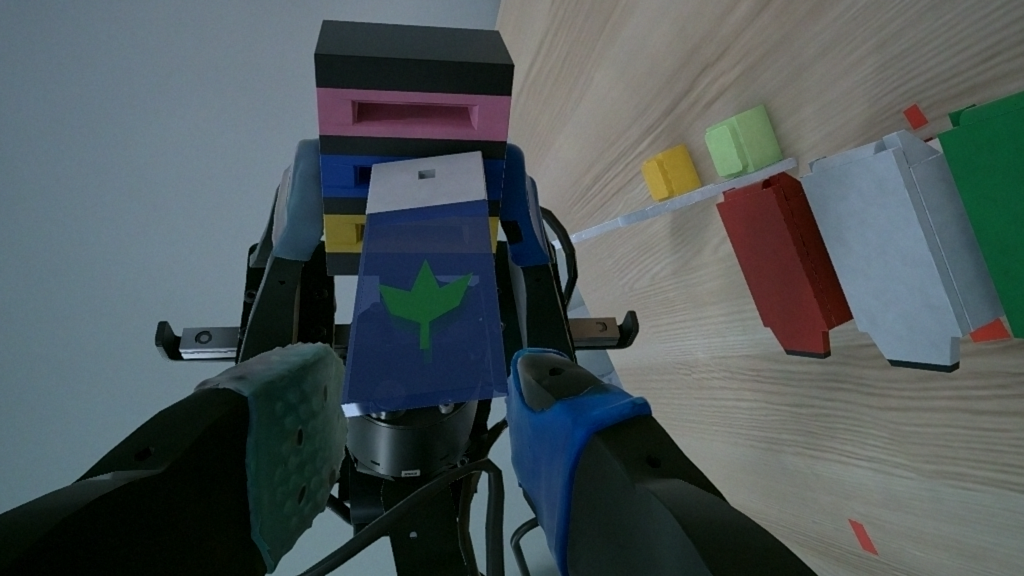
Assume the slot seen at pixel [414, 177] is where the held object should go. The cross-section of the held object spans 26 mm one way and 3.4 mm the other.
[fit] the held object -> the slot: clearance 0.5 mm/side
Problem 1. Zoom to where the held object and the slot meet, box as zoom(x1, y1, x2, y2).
zoom(230, 90, 650, 510)
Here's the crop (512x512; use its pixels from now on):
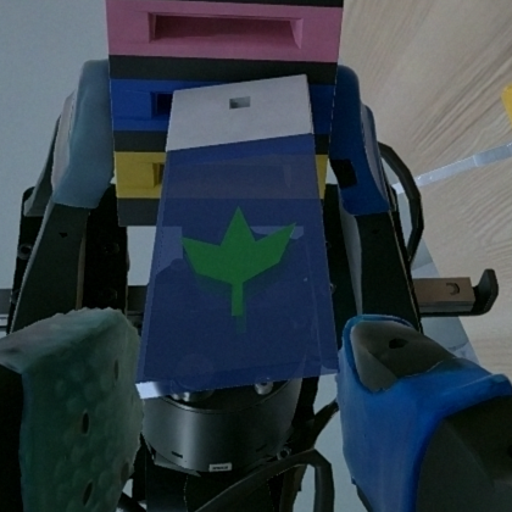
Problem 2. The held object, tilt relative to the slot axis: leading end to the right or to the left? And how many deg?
right, 3°
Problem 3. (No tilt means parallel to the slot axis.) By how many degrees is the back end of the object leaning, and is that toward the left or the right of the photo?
3°, toward the left.
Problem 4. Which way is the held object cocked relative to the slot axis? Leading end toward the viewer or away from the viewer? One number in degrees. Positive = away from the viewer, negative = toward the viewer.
-3
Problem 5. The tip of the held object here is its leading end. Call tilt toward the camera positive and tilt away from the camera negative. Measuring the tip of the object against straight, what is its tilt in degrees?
+3°
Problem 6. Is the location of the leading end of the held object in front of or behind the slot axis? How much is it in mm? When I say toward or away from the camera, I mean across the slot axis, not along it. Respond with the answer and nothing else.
in front, 4 mm
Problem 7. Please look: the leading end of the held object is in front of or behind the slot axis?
in front
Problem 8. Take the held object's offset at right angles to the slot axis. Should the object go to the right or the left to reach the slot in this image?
The left
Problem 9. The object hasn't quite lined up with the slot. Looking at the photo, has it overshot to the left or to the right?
It has overshot to the right.
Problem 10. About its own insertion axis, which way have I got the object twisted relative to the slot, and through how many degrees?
Counterclockwise, through 11 degrees.
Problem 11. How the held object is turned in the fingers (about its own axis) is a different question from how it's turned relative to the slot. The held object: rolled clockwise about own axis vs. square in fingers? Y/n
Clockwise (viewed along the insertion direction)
no
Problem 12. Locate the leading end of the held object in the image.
[241, 89]
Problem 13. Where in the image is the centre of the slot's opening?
[224, 107]
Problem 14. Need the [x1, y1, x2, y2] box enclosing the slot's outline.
[154, 94, 293, 120]
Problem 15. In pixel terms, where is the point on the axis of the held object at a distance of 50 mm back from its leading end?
[239, 250]
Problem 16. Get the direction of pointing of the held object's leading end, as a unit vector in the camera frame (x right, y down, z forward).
[-0.09, -0.62, 0.78]
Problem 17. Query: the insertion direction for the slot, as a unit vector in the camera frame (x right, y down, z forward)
[-0.14, -0.58, 0.80]
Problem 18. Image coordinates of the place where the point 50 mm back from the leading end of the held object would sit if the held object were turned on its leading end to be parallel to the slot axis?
[257, 236]
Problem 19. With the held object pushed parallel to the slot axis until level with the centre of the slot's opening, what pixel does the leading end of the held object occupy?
[241, 86]
